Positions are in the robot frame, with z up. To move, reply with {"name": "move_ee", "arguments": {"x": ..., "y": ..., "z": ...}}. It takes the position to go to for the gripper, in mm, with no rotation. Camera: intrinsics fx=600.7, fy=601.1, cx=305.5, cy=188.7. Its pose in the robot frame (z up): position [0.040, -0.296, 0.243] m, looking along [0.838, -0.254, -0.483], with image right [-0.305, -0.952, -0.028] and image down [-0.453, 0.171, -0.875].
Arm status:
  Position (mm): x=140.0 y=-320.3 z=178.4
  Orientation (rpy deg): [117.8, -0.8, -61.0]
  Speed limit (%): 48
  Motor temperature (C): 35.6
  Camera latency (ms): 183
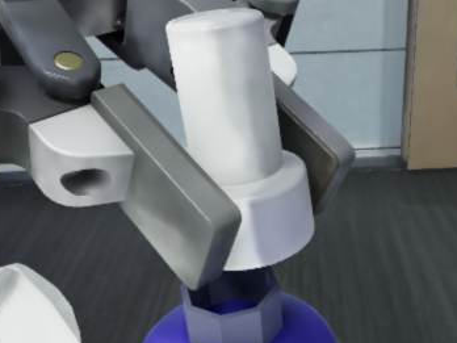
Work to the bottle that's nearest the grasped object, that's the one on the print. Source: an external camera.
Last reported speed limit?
48%
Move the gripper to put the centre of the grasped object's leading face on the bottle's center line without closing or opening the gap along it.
{"name": "move_ee", "arguments": {"x": 142.0, "y": -315.2, "z": 178.4}}
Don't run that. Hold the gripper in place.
{"name": "move_ee", "arguments": {"x": 140.0, "y": -320.3, "z": 178.4}}
